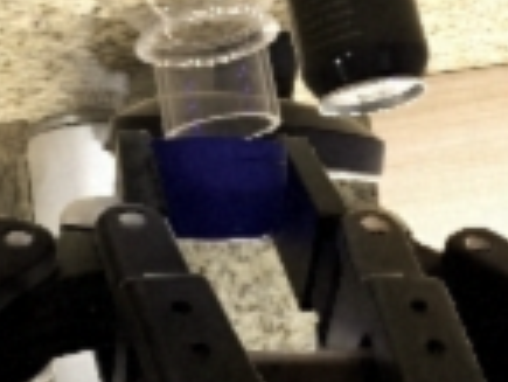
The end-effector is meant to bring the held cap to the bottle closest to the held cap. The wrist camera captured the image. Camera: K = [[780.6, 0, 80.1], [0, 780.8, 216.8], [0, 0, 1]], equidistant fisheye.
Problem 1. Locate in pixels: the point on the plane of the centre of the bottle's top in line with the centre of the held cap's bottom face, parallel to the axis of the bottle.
(213, 129)

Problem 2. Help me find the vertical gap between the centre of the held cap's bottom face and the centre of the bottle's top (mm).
3.1 mm

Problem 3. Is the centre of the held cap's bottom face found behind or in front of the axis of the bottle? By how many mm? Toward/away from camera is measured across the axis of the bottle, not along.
Hard to tell from this view: probably between 10.0 mm in front and 4.0 mm behind. A closer look or another angle would help.

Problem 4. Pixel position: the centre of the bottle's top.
(223, 130)

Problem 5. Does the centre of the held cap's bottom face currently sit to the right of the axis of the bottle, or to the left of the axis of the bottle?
left

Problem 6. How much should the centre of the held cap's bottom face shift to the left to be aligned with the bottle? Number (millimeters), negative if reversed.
-2.0

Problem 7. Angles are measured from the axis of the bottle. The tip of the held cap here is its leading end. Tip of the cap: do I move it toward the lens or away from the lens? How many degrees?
Away from the lens, 7°

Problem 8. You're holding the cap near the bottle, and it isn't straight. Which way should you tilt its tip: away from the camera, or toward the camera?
away

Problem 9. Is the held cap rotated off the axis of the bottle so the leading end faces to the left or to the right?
right

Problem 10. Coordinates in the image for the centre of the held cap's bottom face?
(215, 144)

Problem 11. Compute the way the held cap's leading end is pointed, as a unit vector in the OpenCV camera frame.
[0.03, -1.00, 0.00]
